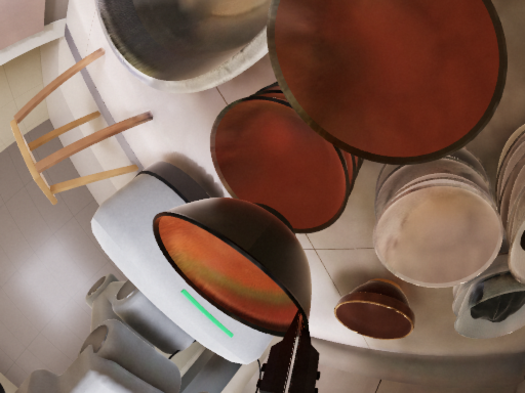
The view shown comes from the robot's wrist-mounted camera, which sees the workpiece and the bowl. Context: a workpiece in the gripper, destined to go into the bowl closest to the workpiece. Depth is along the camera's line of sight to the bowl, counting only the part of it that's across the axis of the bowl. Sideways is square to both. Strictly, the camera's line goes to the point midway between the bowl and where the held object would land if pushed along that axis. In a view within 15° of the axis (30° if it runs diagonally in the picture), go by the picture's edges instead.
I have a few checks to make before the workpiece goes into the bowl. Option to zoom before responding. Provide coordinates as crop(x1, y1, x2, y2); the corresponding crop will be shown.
crop(140, 40, 430, 330)
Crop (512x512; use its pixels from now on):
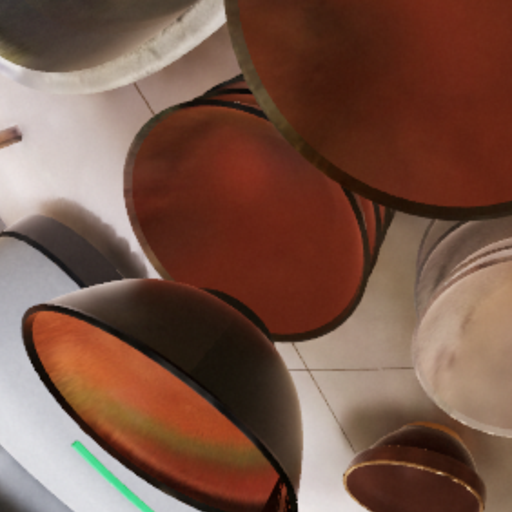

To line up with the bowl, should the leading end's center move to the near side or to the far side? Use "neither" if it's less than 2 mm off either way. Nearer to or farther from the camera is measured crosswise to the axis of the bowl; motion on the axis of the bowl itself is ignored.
Near side

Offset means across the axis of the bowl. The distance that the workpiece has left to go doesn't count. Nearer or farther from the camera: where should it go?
nearer

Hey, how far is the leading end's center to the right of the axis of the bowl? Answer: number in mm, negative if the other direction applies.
25

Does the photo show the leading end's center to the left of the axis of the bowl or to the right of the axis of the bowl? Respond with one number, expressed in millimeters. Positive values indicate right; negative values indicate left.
25

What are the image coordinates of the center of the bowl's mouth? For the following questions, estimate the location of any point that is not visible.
[229, 239]

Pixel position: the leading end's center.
[225, 333]

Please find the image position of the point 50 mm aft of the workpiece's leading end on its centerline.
[158, 417]

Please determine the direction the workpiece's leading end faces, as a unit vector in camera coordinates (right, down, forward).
[0.52, -0.57, 0.64]

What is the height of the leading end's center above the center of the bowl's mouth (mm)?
23 mm

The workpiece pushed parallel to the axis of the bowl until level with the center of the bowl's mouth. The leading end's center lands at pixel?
[249, 301]

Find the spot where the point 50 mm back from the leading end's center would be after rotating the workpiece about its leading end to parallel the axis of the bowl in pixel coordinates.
[157, 418]
